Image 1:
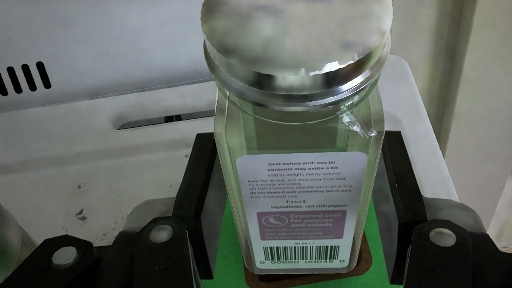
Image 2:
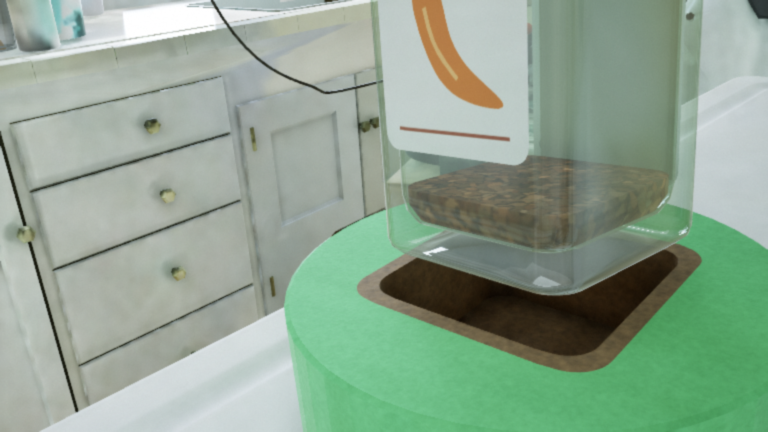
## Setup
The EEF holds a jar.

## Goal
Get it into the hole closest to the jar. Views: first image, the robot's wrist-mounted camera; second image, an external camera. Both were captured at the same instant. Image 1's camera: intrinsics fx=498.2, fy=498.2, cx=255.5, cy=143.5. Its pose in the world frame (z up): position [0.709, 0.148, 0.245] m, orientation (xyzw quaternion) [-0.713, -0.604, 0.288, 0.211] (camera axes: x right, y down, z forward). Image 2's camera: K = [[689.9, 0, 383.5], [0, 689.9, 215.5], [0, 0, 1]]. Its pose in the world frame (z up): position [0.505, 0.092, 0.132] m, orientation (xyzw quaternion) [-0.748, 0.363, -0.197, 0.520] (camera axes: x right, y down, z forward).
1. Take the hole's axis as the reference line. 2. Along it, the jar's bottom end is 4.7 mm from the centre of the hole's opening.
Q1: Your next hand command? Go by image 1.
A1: Swing the jar's back end 4° left and 5° away from the camera, pivoting on its bottom. Turn it 8° counterclockwise, as seen from its back end. Shift the jar 2.0 mm away from the camera. Then slide it straight in.

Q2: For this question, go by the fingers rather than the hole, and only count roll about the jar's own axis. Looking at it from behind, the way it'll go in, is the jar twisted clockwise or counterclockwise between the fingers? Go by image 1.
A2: counterclockwise

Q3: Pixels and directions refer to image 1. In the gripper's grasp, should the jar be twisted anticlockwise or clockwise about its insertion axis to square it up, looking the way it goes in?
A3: Clockwise

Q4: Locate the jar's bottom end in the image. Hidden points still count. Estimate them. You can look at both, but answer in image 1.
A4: [298, 225]

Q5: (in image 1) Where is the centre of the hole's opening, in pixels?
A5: [300, 227]

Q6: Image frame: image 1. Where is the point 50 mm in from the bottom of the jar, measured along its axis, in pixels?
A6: [297, 151]

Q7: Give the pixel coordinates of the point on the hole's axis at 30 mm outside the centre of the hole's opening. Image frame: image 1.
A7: [292, 182]

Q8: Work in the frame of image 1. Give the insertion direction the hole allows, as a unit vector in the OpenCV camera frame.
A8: [0.16, 0.65, 0.75]

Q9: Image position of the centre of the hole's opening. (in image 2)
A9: [528, 270]

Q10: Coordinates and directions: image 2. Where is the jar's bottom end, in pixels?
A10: [536, 244]

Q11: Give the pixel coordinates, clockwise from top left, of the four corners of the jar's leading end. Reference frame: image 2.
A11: [380, 251], [518, 203], [698, 237], [563, 308]

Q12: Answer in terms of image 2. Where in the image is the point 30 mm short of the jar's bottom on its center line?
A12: [534, 77]

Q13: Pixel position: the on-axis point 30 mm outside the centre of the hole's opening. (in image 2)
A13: [528, 110]

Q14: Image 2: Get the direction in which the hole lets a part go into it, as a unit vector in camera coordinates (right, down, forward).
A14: [0.08, 0.92, 0.38]

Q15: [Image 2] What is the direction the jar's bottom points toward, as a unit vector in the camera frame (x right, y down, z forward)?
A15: [0.07, 0.96, 0.27]

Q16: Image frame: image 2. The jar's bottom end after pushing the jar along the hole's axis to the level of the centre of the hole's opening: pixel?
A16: [536, 267]

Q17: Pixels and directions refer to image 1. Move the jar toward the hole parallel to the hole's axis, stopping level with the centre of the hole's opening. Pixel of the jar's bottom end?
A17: [299, 231]

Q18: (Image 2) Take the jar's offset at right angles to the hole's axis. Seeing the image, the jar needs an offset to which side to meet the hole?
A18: The left

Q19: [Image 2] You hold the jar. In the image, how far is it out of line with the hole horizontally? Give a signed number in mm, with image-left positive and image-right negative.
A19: -1.4 mm
